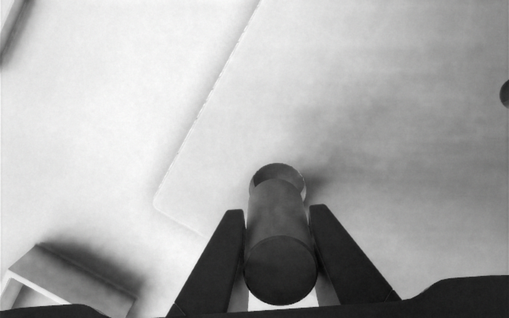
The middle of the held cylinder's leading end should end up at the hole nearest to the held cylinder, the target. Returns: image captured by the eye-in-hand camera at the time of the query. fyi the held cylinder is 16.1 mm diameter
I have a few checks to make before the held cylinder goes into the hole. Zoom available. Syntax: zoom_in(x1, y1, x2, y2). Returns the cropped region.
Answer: zoom_in(210, 110, 380, 280)
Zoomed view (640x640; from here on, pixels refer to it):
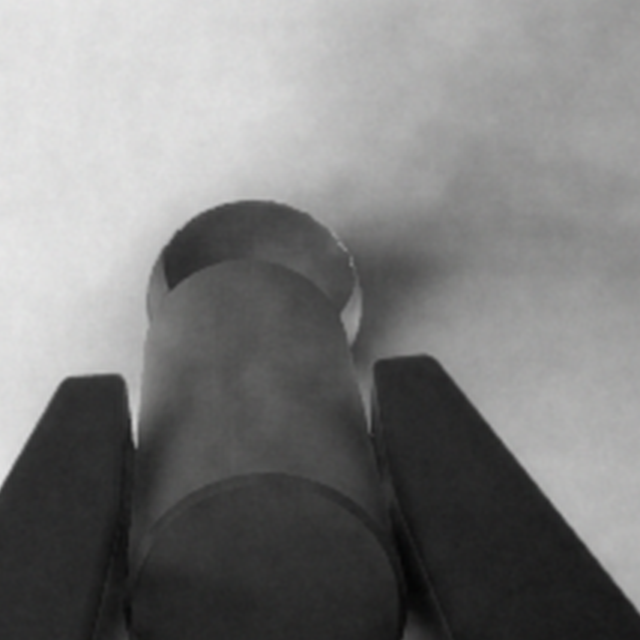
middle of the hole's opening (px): [254, 304]
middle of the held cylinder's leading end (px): [246, 357]
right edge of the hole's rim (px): [359, 318]
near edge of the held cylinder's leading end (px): [259, 258]
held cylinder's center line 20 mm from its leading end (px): [252, 441]
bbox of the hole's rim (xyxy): [149, 202, 359, 402]
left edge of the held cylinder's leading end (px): [144, 344]
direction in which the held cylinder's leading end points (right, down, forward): [0.01, -0.22, 0.98]
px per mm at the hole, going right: 12.6
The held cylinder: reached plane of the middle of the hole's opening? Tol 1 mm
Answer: no
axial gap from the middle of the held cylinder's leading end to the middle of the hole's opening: 3.9 mm
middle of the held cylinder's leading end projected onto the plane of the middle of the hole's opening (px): [248, 342]
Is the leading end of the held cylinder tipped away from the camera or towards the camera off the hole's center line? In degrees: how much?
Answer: 1.3 degrees away
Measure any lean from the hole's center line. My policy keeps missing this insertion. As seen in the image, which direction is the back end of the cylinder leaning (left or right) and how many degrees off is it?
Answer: Right, 3.6 degrees
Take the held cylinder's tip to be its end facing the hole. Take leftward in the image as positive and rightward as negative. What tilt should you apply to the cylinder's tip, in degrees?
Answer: -3.6°
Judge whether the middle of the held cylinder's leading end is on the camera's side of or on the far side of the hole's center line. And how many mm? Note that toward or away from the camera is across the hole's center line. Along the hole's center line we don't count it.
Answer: 3.3 mm to the far side
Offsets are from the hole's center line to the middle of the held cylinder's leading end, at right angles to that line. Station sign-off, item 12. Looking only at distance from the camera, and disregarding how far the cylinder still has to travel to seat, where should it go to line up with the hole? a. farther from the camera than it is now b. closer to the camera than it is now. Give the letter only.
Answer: b
